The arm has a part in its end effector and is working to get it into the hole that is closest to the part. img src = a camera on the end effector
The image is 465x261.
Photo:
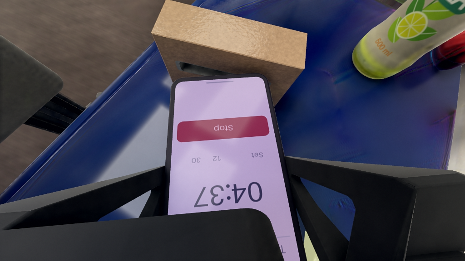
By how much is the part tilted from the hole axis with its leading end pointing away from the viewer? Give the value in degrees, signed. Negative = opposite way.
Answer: 9
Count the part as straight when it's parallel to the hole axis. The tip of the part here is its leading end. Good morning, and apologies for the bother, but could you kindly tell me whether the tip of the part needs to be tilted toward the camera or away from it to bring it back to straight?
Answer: Toward
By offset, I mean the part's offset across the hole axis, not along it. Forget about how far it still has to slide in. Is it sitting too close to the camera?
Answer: Yes
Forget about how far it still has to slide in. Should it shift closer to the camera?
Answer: No
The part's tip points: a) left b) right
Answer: a
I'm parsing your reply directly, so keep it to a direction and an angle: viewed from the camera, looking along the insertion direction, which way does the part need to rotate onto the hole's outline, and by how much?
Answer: clockwise 6°
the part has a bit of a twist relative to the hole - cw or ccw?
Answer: ccw
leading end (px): x=219, y=77
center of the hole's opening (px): x=223, y=75
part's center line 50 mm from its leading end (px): x=223, y=132
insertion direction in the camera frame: [0.19, -0.93, 0.30]
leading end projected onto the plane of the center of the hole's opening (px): x=222, y=65
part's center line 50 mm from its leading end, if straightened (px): x=205, y=133
